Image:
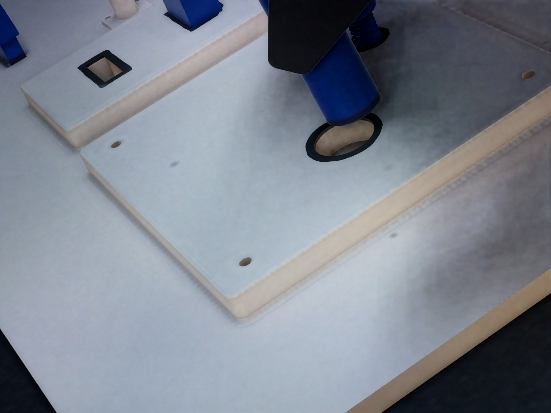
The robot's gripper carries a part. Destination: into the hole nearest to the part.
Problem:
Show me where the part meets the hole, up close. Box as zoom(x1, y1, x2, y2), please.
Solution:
zoom(270, 10, 450, 190)
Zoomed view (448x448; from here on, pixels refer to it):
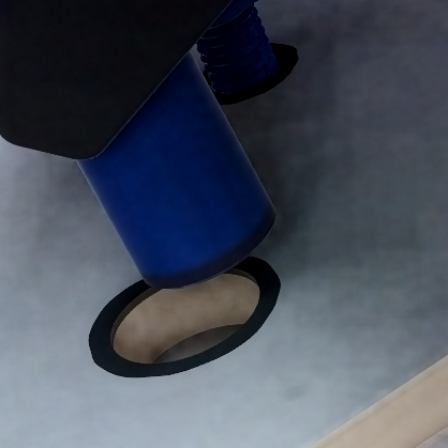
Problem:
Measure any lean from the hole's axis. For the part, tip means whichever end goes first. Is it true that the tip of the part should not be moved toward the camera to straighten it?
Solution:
Yes
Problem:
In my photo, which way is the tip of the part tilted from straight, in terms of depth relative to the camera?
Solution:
Toward the camera
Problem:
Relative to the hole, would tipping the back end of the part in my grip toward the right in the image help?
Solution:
Yes
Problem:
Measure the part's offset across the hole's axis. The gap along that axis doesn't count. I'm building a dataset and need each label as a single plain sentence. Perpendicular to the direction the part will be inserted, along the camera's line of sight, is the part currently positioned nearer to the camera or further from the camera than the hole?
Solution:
It is positioned further from the camera.
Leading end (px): (210, 246)
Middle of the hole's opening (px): (184, 314)
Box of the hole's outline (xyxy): [110, 266, 259, 363]
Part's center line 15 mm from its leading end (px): (148, 134)
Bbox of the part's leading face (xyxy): [144, 202, 277, 292]
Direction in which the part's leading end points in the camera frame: [0.47, 0.77, 0.44]
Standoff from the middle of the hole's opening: 4.5 mm
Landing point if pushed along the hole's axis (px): (224, 279)
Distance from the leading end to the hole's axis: 6.5 mm
